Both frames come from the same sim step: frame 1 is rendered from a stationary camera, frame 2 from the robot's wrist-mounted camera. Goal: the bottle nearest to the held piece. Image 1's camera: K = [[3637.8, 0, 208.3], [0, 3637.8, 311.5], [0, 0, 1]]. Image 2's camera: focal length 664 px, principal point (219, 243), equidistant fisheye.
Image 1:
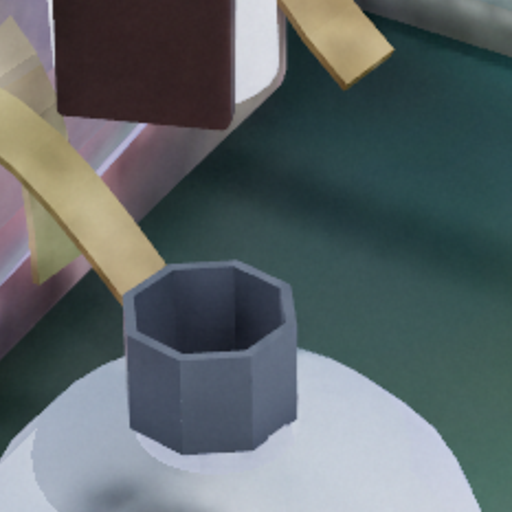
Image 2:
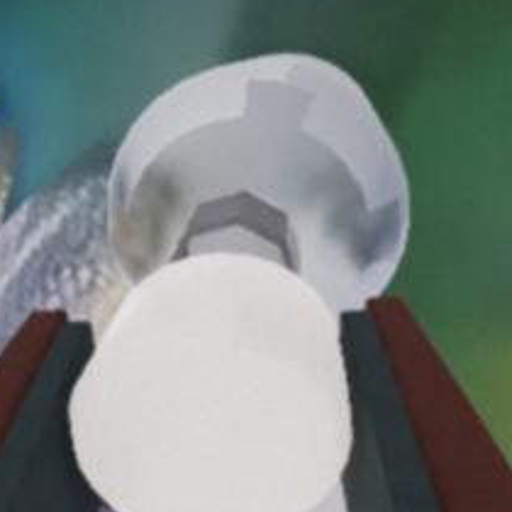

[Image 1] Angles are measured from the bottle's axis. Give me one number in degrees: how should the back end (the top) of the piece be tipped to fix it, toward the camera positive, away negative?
+3°
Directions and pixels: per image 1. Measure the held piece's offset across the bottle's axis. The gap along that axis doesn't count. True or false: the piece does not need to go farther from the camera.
True
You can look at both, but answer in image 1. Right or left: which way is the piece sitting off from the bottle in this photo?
left
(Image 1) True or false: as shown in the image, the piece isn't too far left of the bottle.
False
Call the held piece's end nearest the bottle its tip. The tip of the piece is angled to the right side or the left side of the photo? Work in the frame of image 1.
It is angled to the left side.
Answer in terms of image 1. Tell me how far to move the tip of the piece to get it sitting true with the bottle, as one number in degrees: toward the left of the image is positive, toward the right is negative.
-2°
